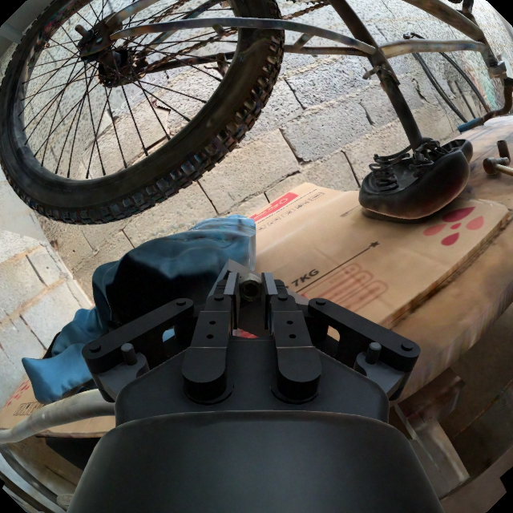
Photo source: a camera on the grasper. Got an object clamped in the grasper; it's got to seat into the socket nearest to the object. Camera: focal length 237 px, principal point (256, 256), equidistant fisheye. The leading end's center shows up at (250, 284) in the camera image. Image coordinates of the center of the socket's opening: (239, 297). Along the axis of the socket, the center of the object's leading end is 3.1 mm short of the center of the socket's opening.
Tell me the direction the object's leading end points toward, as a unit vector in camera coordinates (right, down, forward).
[-0.03, -0.26, 0.96]

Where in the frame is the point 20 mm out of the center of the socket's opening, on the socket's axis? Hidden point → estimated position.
(239, 311)

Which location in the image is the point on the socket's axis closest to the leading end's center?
(239, 299)

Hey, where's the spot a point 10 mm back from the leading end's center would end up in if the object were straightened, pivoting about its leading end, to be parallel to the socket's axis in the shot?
(251, 290)

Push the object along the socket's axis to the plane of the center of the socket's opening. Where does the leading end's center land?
(249, 282)

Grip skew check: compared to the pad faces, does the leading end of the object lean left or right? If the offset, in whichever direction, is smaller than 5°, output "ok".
ok

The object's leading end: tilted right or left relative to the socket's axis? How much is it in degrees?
Right, 3°

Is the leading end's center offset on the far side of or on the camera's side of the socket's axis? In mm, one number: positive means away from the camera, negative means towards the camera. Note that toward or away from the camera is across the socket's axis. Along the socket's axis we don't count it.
-10.8

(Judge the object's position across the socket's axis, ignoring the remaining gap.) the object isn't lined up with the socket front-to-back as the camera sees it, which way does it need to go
back, away from the camera
